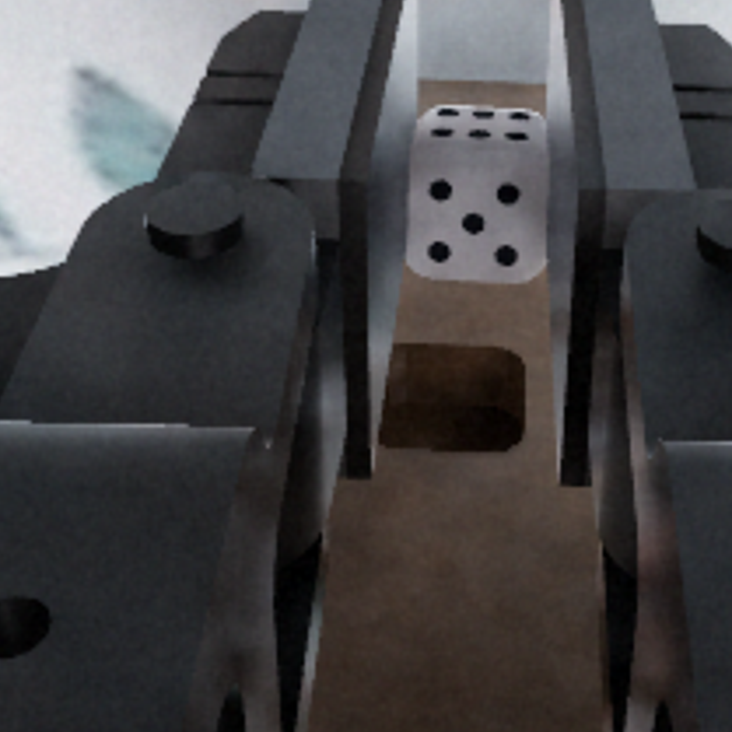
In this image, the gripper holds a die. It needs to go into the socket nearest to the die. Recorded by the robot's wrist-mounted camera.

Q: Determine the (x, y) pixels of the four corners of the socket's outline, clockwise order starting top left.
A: (373, 341), (526, 347), (524, 454), (356, 446)

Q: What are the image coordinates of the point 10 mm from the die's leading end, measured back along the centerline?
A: (480, 149)

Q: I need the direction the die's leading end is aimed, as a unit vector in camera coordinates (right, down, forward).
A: [-0.03, 0.93, 0.36]

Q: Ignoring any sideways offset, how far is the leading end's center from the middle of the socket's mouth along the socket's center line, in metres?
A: 0.0148 m

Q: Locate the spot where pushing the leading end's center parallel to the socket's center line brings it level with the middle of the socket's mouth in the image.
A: (473, 394)

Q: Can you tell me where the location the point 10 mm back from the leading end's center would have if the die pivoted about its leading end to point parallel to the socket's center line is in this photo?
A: (480, 157)

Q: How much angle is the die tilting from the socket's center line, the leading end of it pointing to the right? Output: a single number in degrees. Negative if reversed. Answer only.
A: 0

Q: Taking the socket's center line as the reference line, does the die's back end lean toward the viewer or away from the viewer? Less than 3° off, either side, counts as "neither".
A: away

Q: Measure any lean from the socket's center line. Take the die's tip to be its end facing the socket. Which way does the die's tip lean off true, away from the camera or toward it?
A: Toward

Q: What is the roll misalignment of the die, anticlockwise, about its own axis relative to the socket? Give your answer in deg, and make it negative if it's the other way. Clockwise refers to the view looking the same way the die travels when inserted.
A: -3

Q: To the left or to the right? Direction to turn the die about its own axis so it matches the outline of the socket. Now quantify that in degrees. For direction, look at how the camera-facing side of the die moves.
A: 3° right

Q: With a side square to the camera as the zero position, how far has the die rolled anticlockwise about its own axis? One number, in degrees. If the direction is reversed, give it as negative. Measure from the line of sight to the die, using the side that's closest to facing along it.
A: -4

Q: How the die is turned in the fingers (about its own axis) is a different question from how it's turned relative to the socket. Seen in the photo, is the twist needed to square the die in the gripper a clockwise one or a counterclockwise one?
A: It's a counterclockwise twist.

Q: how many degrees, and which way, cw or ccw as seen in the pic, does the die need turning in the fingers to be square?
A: 4° ccw
